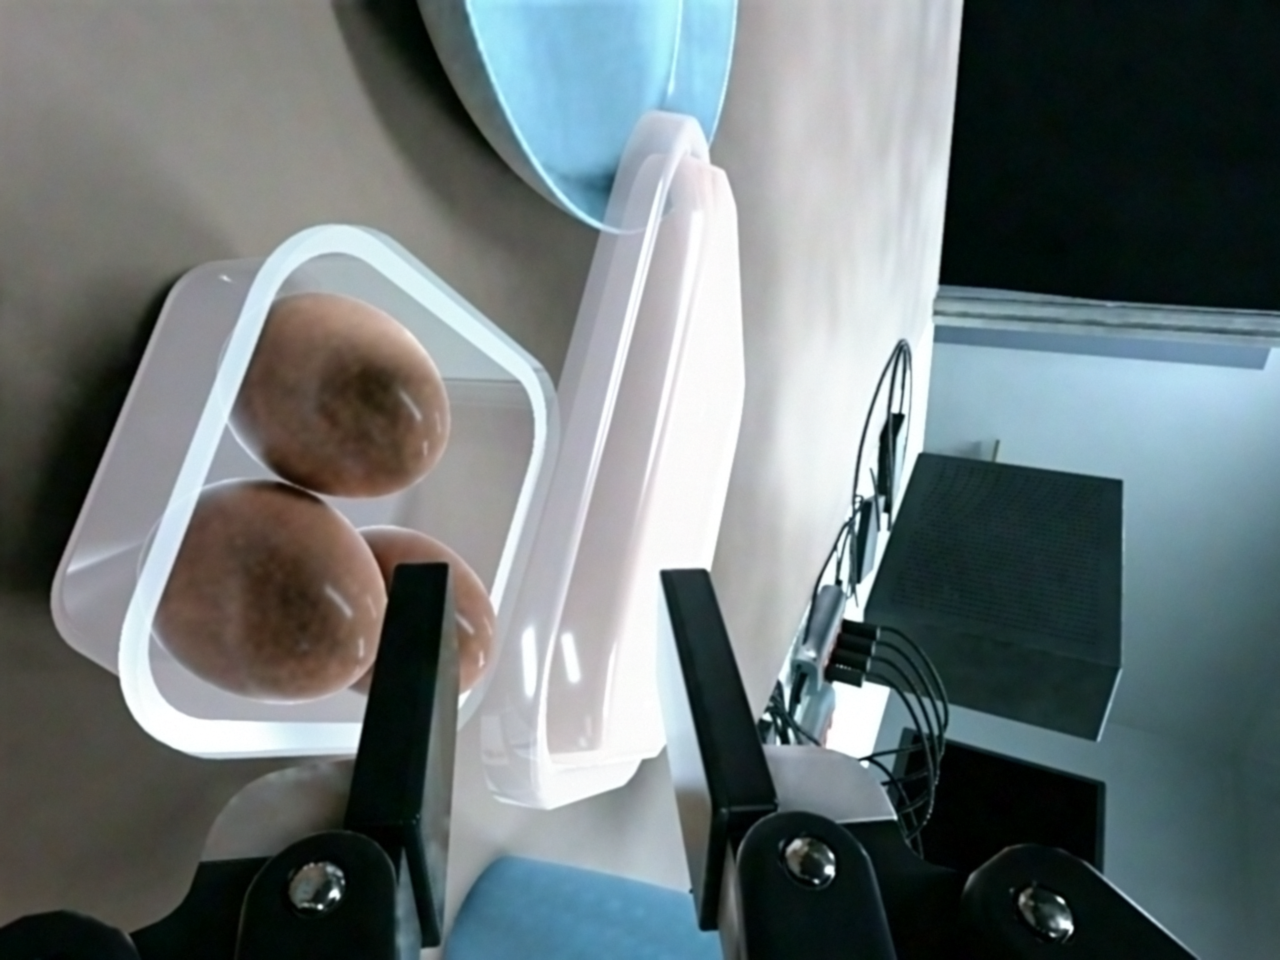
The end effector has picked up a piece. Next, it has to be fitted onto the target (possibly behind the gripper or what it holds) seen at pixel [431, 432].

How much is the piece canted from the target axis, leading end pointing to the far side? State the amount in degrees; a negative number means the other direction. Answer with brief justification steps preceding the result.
If it were straight, the piece would be seen about 65° from end-on
It's seen about 78° from end-on
Its tail end leans 78 - 65 = 13° to the far side, so its leading end points to the near side
Answer: -13
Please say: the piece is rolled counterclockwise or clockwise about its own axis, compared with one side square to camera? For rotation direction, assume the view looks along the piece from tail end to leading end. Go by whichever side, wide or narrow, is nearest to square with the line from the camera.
clockwise
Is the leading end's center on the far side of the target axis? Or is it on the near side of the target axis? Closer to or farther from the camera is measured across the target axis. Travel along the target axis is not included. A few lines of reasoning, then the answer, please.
Leading end at (630,494), target at (431,432)
Gap along the axis ≈ 44.1 mm
Pushed straight on, it lands at (434,458)
Its miss has a component of 8.0 px to the far side
Scale that way ≈ 3.27 px/mm
Offset = 8.0 / 3.27 = 2.4 mm
Answer: far side
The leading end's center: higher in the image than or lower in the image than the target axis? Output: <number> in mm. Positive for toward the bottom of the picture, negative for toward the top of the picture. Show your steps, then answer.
Leading end at (630,494), target at (431,432)
Gap along the axis ≈ 44.1 mm
Pushed straight on, it lands at (434,458)
Its miss has a component of 24.8 px toward the bottom of the picture
Scale that way ≈ 5.01 px/mm
Offset = 24.8 / 5.01 = 5.0 mm
Answer: 5.0
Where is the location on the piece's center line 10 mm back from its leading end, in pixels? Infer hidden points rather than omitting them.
(685,504)
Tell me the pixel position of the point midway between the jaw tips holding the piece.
(557,628)
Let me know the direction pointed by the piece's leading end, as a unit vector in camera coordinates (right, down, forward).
[-0.97, -0.17, 0.20]
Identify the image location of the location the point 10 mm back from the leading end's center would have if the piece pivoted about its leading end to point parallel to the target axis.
(681,504)
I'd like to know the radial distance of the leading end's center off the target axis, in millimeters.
5.5 mm
